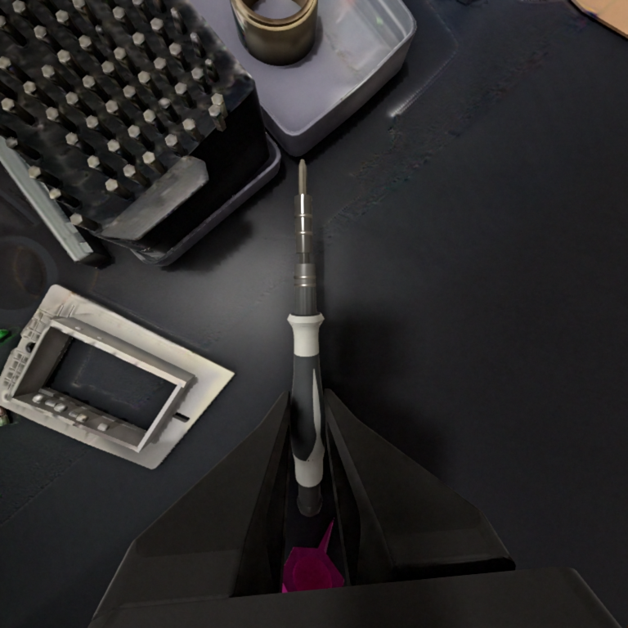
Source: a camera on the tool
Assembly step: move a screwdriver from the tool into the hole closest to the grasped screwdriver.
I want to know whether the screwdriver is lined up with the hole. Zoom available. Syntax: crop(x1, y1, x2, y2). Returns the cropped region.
crop(150, 348, 430, 628)
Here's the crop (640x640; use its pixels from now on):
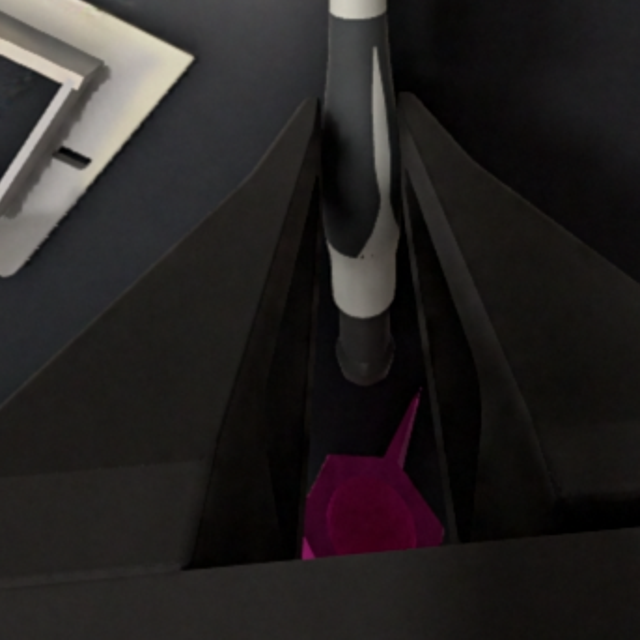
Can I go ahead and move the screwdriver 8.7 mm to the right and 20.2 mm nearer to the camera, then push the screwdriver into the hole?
Not yet. Swing the screwdriver's rear end 11.1° to the right and 14.9° further from the camera, pivoting on its leading end. Then make that move, and guide it straight in.
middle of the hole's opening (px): [371, 524]
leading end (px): [365, 357]
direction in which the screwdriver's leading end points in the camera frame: [0.02, 0.98, 0.19]
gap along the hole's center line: 12.9 mm
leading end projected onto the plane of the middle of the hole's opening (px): [352, 413]
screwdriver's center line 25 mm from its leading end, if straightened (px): [390, 249]
